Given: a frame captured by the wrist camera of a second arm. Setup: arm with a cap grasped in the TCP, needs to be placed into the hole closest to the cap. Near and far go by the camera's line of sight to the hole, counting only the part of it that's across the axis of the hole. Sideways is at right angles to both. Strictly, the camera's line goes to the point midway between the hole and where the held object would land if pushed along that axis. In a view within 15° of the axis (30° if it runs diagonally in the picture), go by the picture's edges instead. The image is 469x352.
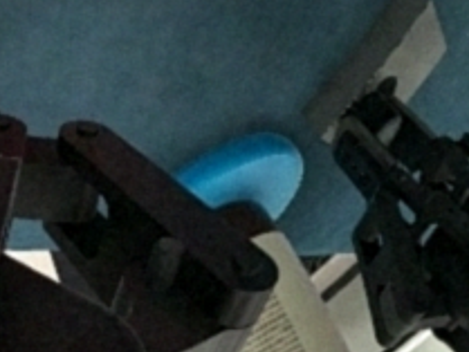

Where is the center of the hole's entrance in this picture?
(377, 101)
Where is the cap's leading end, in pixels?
(360, 114)
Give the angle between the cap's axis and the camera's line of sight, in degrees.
69
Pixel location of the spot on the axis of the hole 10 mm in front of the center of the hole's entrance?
(388, 114)
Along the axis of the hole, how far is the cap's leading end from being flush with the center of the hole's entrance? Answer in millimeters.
1.5 mm
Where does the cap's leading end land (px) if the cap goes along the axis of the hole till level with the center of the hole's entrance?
(358, 112)
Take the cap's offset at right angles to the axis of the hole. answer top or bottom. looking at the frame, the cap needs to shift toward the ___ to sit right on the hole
top
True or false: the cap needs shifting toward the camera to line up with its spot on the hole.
False
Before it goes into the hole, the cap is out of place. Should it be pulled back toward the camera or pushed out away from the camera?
Pushed out
